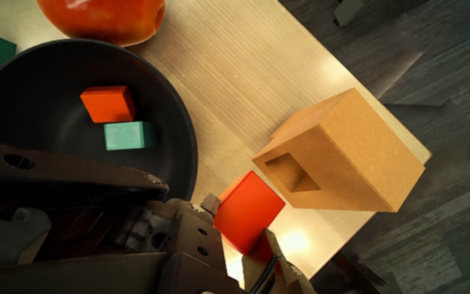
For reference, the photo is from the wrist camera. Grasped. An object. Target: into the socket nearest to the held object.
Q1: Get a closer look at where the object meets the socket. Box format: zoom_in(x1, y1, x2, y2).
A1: zoom_in(180, 90, 360, 270)
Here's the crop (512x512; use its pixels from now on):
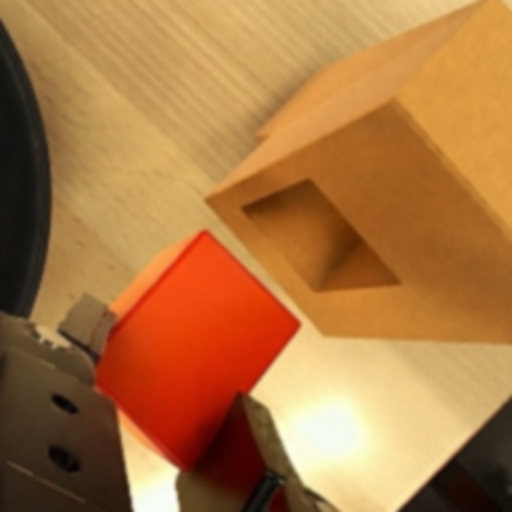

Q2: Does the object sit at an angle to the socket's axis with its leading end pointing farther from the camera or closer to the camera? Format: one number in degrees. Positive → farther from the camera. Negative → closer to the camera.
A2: -1

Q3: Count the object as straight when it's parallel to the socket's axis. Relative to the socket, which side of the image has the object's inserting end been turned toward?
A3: Left

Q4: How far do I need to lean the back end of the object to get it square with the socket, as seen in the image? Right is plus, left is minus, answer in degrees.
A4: -4°

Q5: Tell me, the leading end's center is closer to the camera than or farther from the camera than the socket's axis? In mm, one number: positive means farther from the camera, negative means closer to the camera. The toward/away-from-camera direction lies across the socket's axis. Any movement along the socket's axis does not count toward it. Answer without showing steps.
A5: -0.2

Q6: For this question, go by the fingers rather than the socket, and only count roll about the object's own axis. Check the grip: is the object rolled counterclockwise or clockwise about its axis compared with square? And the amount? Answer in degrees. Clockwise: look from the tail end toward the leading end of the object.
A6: 3° clockwise

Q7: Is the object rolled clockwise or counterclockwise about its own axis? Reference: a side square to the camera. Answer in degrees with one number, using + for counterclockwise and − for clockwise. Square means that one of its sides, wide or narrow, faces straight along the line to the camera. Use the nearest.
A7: -11

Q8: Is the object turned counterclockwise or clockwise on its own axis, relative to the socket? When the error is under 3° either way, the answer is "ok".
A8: ok

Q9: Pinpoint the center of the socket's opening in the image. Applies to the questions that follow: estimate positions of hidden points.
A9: (312, 241)

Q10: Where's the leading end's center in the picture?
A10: (224, 283)

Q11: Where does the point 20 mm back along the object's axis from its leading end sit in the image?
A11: (166, 351)

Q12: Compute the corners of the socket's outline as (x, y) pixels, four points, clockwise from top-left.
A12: (239, 207), (309, 177), (404, 284), (314, 292)

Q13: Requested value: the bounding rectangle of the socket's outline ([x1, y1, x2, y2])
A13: [239, 177, 404, 292]

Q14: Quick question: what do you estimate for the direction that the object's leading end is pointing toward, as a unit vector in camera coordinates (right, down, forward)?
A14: [0.66, -0.67, 0.35]

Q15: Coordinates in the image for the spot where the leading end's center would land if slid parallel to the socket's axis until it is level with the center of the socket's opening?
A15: (287, 218)
